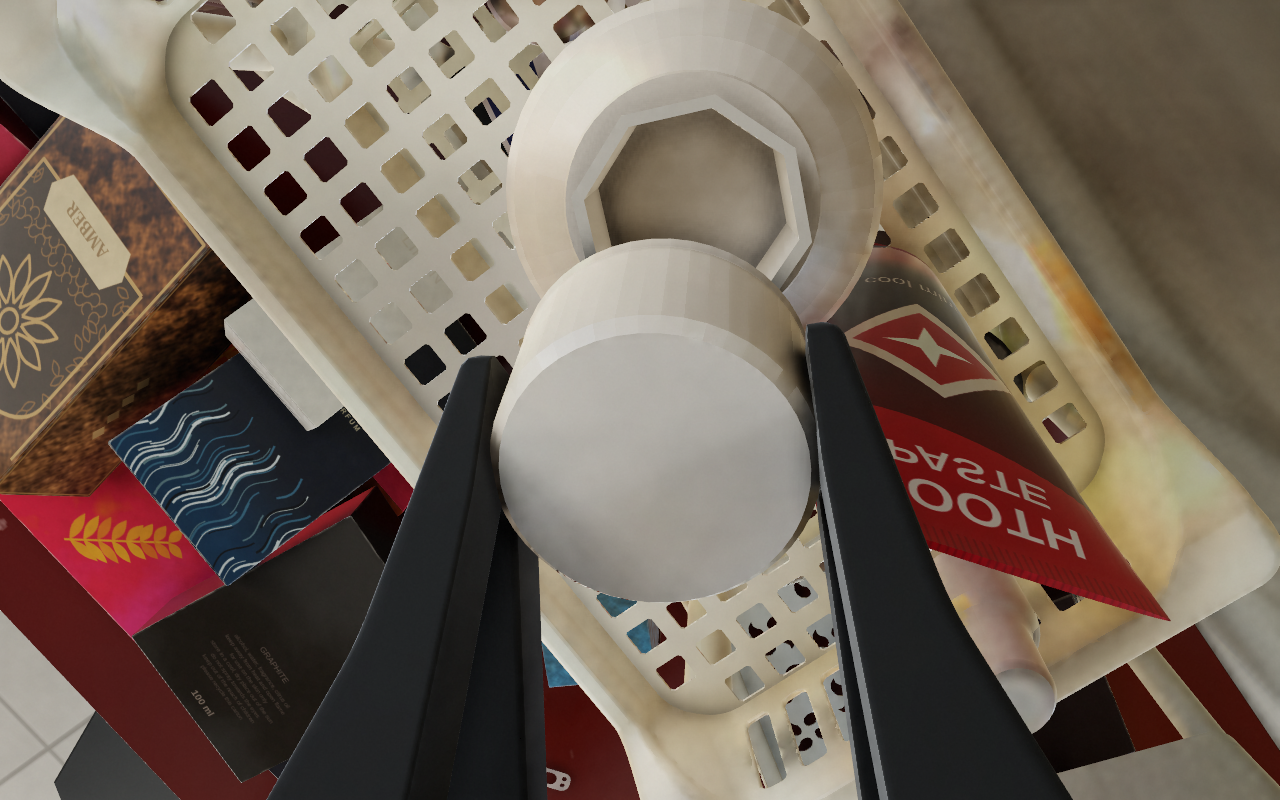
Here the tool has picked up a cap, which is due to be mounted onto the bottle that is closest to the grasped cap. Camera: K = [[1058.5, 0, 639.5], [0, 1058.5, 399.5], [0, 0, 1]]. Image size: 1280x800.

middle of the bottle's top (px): [691, 220]
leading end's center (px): [664, 378]
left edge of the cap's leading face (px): [520, 375]
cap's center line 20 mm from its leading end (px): [655, 465]
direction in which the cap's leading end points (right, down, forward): [0.07, -0.45, 0.89]
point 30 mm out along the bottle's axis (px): [689, 255]
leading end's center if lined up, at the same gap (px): [691, 224]
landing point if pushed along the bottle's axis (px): [666, 368]

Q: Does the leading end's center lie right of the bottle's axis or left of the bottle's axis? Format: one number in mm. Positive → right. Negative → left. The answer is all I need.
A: -3

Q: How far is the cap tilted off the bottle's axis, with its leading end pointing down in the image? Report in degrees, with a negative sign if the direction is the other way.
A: -11

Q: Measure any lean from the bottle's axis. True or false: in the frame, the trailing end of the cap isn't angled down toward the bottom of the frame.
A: False

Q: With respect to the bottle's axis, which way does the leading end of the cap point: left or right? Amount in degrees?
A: right, 1°

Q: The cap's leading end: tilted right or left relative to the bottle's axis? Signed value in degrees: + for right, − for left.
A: 1

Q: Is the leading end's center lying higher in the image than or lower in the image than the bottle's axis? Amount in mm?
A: lower, 18 mm

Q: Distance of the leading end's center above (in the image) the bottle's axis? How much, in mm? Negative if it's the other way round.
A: -18
